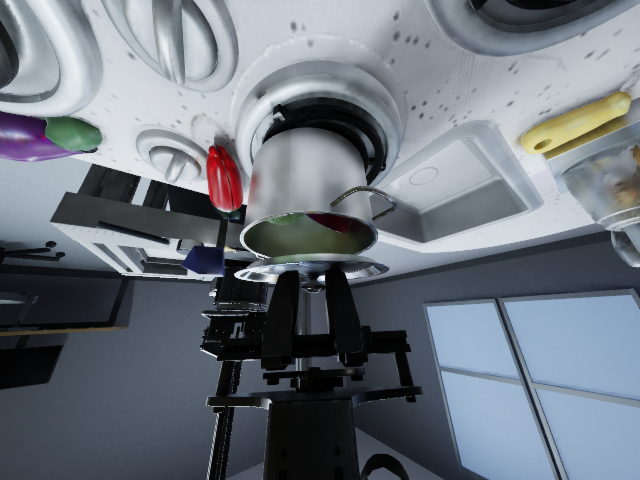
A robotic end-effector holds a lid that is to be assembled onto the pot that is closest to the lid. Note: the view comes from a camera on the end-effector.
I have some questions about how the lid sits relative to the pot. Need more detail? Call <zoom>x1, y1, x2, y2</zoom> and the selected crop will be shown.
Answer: <zoom>200, 140, 470, 410</zoom>
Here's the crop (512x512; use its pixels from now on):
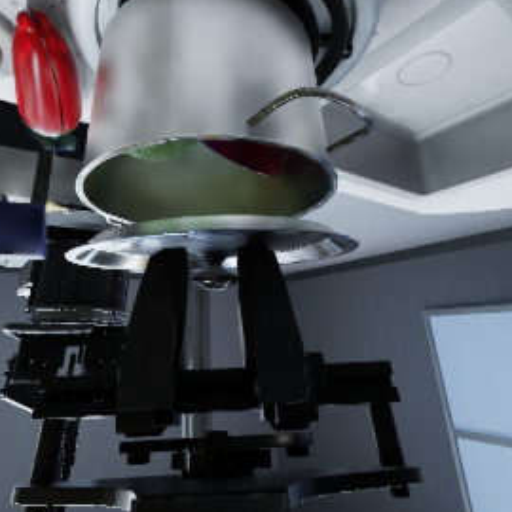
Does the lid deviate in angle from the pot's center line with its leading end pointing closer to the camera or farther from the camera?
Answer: Closer
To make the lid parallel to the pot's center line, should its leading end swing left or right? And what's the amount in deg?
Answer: Right, 1 deg
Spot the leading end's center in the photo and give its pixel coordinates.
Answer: (214, 241)
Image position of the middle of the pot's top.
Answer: (209, 200)
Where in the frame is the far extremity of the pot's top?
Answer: (210, 232)
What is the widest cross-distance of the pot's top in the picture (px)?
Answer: 263 px
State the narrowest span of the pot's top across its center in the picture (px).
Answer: 95 px
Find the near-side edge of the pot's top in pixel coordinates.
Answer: (207, 136)
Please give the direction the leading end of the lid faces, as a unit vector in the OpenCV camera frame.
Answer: [-0.04, -0.95, 0.30]
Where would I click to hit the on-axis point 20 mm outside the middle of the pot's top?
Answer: (210, 253)
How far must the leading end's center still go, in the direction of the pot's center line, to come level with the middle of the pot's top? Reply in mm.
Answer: 16 mm
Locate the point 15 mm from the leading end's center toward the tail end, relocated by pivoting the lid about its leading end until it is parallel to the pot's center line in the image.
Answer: (215, 284)
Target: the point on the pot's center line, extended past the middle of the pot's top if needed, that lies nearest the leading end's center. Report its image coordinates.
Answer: (210, 241)
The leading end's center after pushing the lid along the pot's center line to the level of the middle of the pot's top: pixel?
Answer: (213, 200)
